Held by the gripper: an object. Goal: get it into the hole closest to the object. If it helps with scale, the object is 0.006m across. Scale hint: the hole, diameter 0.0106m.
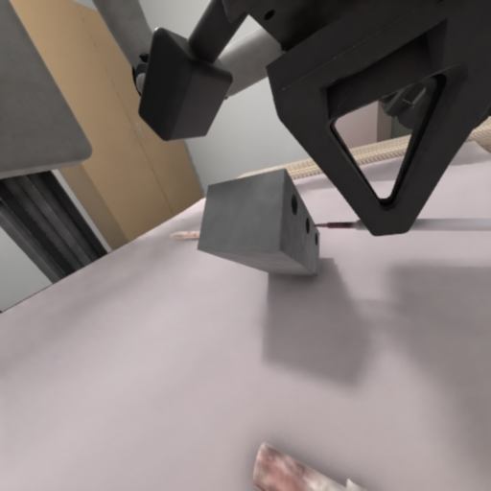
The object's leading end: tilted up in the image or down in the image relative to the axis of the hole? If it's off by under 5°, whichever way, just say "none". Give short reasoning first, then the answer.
Leading end at (313, 225)
50 mm back along its center line: (423, 224)
If it were straight, that would be at (423, 218)
The difference has a component of 6.2 px down in the image
At about 2.11 px/mm, that's 6.2 / 2.11 = 2.9 mm
Its back end leans asin(2.9 / 50) = 3° that way, so its leading end points up in the image
Answer: none

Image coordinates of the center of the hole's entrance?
(307, 225)

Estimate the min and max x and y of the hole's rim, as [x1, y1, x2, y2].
[305, 217, 309, 234]

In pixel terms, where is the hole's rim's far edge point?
(309, 225)

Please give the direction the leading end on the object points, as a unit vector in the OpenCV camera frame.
[-0.87, -0.05, 0.49]

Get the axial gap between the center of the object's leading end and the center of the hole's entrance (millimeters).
3.8

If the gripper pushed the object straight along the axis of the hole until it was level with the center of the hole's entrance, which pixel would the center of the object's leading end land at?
(307, 225)

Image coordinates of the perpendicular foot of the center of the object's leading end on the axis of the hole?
(314, 225)
